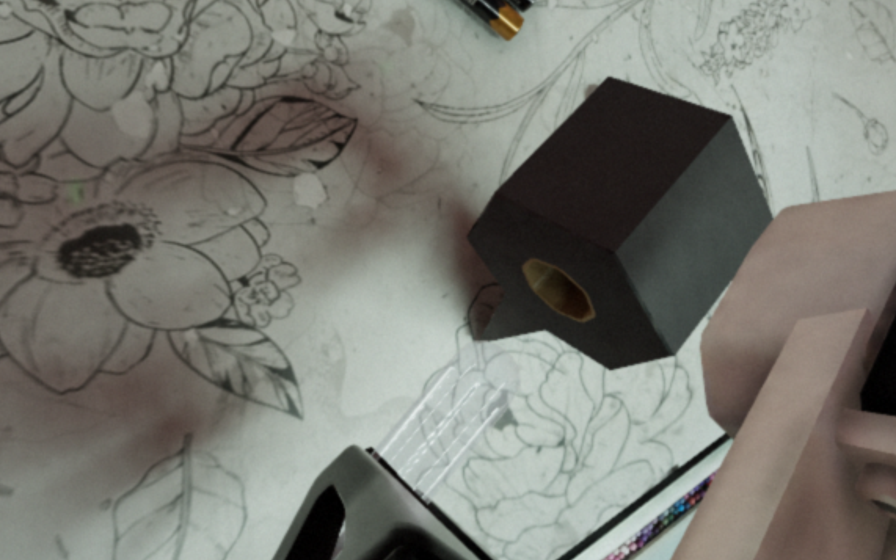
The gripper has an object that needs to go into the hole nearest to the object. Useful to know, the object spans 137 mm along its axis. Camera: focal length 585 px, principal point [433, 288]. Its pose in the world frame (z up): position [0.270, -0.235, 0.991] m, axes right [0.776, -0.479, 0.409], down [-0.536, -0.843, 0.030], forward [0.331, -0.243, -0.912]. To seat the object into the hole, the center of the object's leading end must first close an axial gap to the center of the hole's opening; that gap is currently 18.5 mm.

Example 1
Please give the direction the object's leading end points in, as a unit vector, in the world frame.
[0.94, 0.30, 0.17]
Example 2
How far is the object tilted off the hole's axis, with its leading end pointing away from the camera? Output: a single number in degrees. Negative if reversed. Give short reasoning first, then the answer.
If it were straight, the object would be seen about 74° from end-on
It's seen about 86° from end-on
Its rear end leans 86 - 74 = 12° further from the camera, so its leading end points nearer to the camera
Final answer: -12
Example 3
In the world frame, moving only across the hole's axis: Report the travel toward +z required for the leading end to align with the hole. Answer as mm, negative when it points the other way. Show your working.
Move to the right ≈ -0.1 mm, along [0.18, -0.86, 0.47]
Move further from the camera ≈ -6.3 mm, along [0.09, -0.46, -0.88]
z: -0.1 × 0.47 + -6.3 × -0.88 = 5.5 mm
Final answer: 5.5
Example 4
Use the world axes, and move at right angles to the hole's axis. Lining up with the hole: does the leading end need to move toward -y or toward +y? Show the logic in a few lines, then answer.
Move to the right ≈ -0.1 mm, along [0.18, -0.86, 0.47]
Move further from the camera ≈ -6.3 mm, along [0.09, -0.46, -0.88]
y: -0.1 × -0.86 + -6.3 × -0.46 = 3.0 mm
Final answer: +y
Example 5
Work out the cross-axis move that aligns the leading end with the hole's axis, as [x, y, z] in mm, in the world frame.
[-0.6, 3.0, 5.5]
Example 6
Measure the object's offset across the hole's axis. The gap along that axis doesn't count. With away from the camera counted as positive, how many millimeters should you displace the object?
-6.3 mm
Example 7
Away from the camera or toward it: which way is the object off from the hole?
away
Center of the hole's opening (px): [557, 291]
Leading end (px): [505, 351]
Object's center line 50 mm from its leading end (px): [371, 509]
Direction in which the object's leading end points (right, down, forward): [0.65, -0.75, 0.08]
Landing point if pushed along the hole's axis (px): [551, 298]
